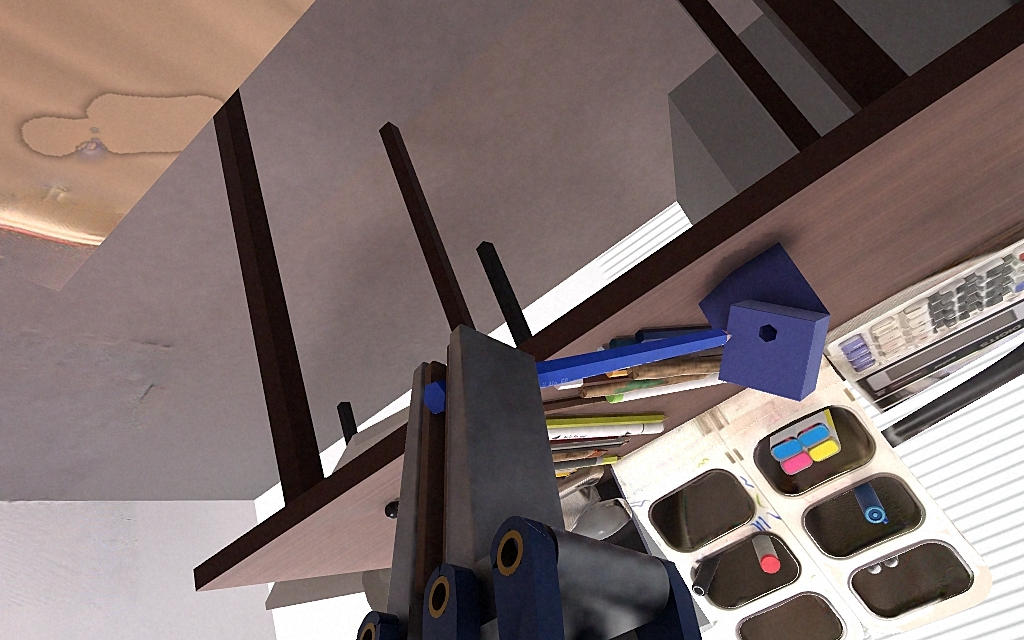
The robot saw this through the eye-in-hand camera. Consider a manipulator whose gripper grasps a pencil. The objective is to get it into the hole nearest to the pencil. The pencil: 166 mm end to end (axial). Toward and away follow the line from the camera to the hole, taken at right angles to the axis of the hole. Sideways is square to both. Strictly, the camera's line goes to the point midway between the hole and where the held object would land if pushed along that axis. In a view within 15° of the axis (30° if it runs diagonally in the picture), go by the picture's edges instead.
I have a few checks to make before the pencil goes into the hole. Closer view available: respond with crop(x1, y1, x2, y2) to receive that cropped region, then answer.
crop(670, 240, 790, 360)
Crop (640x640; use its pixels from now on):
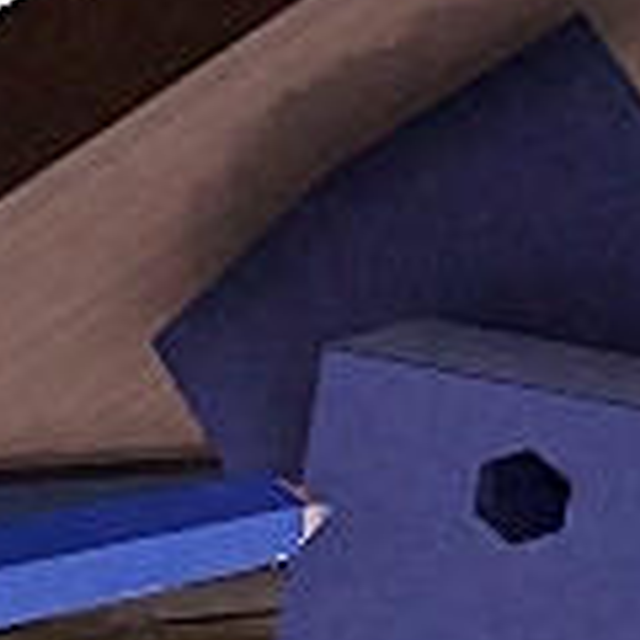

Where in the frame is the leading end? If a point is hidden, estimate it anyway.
(323, 506)

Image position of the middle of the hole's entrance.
(521, 497)

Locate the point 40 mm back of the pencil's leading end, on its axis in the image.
(97, 554)

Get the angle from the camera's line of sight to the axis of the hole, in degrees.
19°

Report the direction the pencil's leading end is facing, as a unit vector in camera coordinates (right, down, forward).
[0.65, -0.07, 0.76]

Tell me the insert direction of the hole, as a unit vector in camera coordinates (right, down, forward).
[0.62, -0.12, 0.77]

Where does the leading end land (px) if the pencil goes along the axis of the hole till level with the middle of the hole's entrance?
(455, 457)

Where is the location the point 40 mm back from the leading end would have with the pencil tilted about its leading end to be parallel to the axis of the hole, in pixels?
(115, 583)

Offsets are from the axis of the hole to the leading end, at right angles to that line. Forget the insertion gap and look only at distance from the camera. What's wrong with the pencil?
Too far from the camera.

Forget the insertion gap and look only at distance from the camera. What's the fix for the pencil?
Move it toward the camera.

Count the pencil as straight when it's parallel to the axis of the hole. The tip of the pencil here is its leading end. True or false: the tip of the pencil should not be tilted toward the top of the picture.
False

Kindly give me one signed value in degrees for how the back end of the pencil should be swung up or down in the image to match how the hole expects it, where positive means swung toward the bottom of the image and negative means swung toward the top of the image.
+3°
